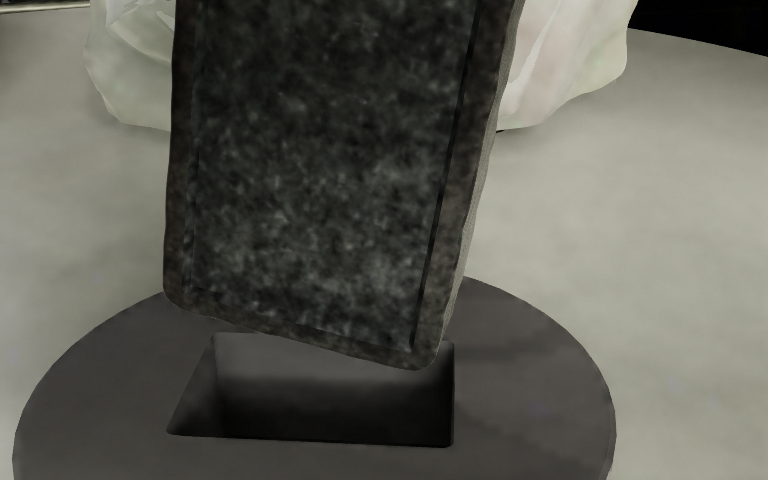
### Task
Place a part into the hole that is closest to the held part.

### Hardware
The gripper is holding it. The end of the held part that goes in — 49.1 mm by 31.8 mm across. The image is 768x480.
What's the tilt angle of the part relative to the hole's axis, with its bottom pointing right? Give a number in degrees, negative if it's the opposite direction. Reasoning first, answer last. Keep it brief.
Bottom at [319, 302]
50 mm back along its center line: [356, 32]
If it were straight, that would be at [307, 28]
The difference has a component of 49.3 px right
At about 6.29 px/mm, that's 49.3 / 6.29 = 7.8 mm
Its top leans asin(7.8 / 50) = 9° that way, so its bottom points left
Answer: -9

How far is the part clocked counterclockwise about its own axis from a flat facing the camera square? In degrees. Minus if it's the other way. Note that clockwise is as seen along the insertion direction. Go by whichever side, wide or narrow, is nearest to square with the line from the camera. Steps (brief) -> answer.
Across its bottom, its midline runs from [205, 272] to [438, 332]
Square to the camera, that would run from [196, 285] to [440, 318]
So it's rolled about 13° clockwise
Answer: -13

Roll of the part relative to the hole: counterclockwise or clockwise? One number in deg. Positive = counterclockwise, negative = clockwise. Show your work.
Across its bottom, its midline runs from [205, 272] to [438, 332]
Matched to the hole, that would run from [198, 280] to [440, 323]
So it's rolled about 9° clockwise
Answer: -9

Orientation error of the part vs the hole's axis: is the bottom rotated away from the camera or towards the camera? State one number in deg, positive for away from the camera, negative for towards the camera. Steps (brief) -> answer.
If it were straight, the part would be seen about 60° from end-on
It's seen about 60° from end-on
Its top leans 60 - 60 = 0°
Answer: 0
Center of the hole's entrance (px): [320, 384]
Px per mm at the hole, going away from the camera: 3.0
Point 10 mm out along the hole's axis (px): [318, 340]
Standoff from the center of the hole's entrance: 18.5 mm
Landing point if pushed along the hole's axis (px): [323, 384]
